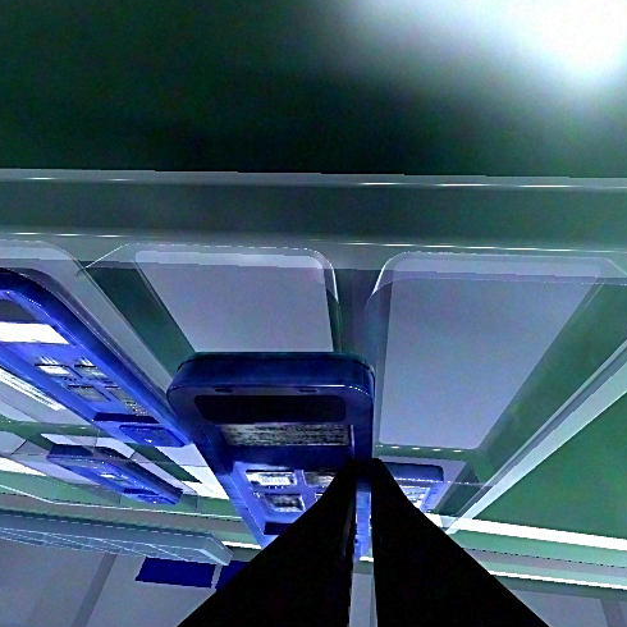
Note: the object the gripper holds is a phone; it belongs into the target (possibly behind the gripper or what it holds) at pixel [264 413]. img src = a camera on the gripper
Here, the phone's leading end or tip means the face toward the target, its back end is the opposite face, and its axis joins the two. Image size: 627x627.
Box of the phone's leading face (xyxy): [193, 348, 378, 532]
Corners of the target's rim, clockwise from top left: (47, 266), (338, 276), (354, 475), (235, 467)
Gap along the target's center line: 29 mm
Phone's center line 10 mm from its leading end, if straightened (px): (306, 496)

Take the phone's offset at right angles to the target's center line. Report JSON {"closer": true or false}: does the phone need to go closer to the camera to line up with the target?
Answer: {"closer": false}

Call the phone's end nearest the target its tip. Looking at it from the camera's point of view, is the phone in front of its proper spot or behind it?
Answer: front

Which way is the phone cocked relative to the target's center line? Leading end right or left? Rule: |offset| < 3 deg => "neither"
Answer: neither

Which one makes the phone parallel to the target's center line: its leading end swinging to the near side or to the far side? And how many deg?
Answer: 11.5 deg to the near side

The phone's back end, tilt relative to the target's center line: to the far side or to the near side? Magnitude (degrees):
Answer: 11.5 deg to the near side

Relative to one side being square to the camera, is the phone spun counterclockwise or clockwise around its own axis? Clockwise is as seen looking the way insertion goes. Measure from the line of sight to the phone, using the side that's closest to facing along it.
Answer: Counterclockwise
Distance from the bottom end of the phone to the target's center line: 28 mm
